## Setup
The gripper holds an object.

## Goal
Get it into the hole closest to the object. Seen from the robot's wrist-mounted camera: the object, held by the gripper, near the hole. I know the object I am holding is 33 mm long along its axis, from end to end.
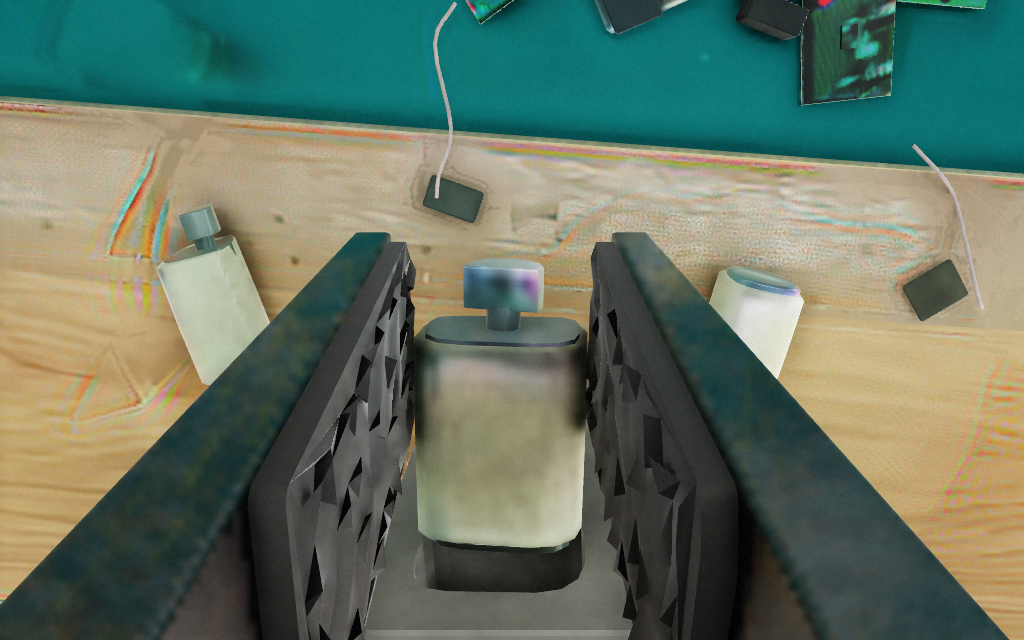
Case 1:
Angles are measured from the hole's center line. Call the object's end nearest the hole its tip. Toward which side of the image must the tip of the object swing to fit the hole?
Right

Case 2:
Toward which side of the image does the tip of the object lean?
Left

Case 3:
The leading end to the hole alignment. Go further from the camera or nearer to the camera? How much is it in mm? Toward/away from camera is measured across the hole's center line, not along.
nearer, 0.2 mm

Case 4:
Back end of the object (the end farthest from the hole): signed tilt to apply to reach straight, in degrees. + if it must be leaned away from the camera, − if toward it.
-4.4°

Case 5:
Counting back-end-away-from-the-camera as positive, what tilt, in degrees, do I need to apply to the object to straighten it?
-4.4 degrees

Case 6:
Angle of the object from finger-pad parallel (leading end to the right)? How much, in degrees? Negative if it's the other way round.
-0.7

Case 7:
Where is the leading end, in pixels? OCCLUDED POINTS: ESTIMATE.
[500, 530]

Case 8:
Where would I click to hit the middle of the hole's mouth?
[500, 555]

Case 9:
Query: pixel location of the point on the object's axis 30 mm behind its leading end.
[502, 295]

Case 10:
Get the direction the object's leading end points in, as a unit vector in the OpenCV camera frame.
[-0.01, 0.97, 0.26]

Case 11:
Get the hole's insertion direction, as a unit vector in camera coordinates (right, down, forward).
[0.05, 0.94, 0.33]

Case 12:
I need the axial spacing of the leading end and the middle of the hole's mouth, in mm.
3.5 mm

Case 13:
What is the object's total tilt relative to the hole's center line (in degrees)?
5.6 degrees
